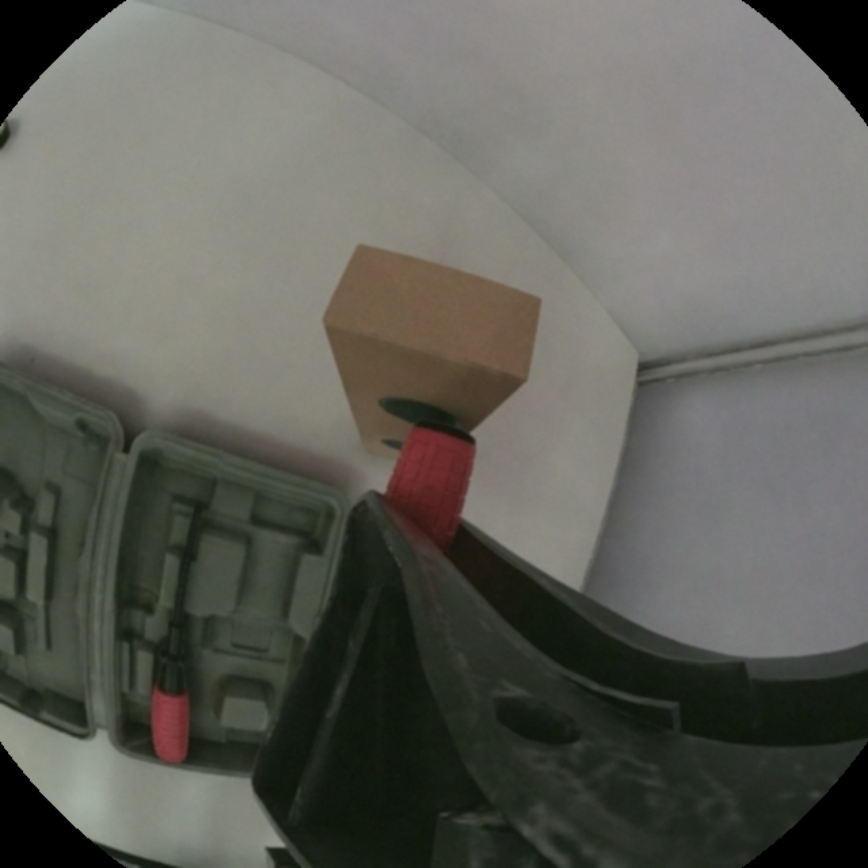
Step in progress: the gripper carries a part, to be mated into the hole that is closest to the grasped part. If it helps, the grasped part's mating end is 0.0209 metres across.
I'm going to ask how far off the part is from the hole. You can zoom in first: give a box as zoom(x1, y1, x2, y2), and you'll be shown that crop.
zoom(320, 340, 540, 560)
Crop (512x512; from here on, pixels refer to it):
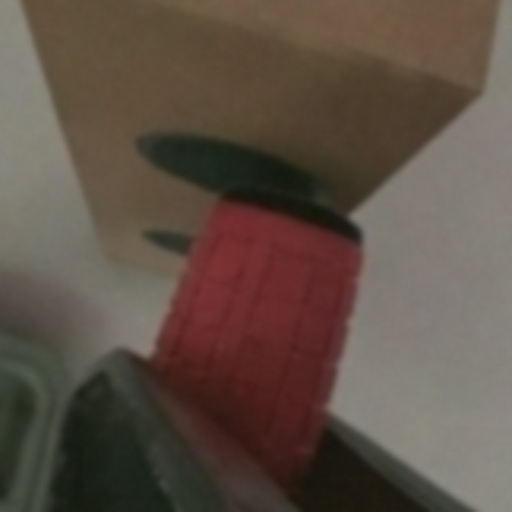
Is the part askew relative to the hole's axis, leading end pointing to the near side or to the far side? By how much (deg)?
near side, 7°
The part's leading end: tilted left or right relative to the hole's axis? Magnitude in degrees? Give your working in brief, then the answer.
Leading end at (298, 199)
20 mm back along its center line: (245, 360)
If it were straight, that would be at (253, 363)
The difference has a component of 7.5 px left
At about 8.64 px/mm, that's 7.5 / 8.64 = 0.9 mm
Its tail end leans asin(0.9 / 20) = 3° that way, so its leading end points right
Answer: right, 3°
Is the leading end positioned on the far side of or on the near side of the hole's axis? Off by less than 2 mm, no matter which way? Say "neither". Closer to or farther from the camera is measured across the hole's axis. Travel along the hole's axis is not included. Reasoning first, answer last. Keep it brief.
Leading end at (298, 199), hole at (232, 173)
Gap along the axis ≈ 2.9 mm
Pushed straight in, it lands at (304, 177)
Its miss has a component of 15.9 px to the near side
Scale that way ≈ 2.24 px/mm
Offset = 15.9 / 2.24 = 7.1 mm
Answer: near side
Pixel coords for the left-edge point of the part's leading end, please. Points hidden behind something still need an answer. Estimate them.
(228, 177)
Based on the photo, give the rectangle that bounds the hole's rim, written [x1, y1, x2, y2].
[149, 138, 316, 204]
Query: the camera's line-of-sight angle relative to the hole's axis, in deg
75°
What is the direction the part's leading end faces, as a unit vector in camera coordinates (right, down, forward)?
[0.31, -0.94, 0.11]
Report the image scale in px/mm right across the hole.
7.8
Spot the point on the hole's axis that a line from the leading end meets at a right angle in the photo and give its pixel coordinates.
(226, 194)
